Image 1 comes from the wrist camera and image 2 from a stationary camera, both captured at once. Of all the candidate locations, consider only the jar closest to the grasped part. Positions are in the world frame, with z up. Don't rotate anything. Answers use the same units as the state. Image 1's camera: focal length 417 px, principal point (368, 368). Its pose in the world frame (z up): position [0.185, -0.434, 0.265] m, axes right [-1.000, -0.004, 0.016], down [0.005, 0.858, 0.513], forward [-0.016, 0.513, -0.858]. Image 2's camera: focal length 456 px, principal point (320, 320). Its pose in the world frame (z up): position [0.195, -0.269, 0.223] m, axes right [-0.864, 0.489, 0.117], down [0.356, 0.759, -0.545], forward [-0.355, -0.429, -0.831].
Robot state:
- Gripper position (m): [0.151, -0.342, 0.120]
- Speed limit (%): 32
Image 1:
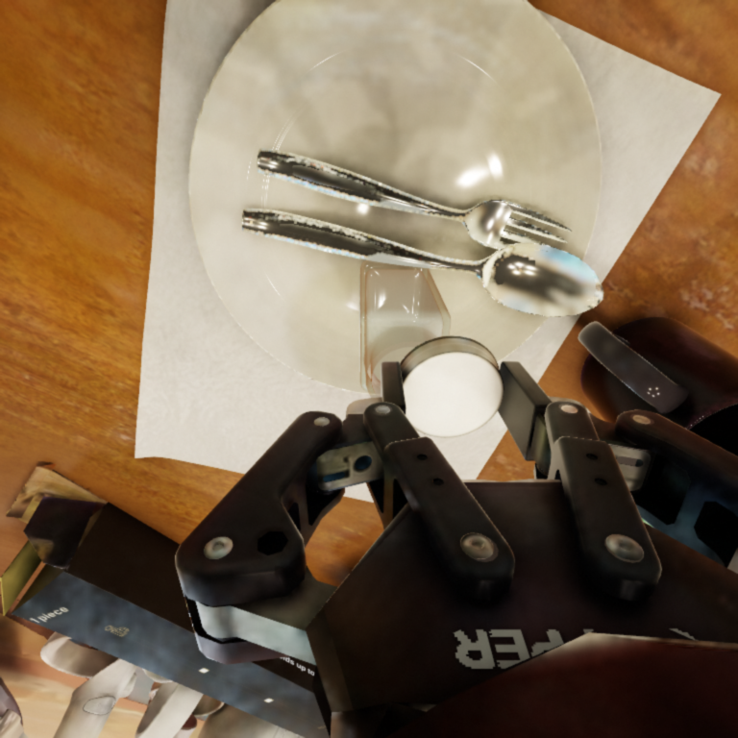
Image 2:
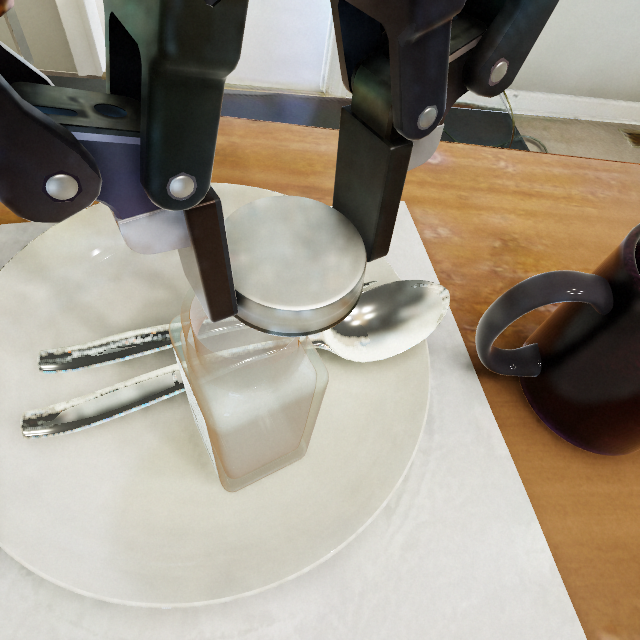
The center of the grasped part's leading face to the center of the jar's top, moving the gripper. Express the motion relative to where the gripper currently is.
[0.015, 0.003, -0.006]
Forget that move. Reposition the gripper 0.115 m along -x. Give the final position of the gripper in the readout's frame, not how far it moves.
[0.036, -0.342, 0.120]
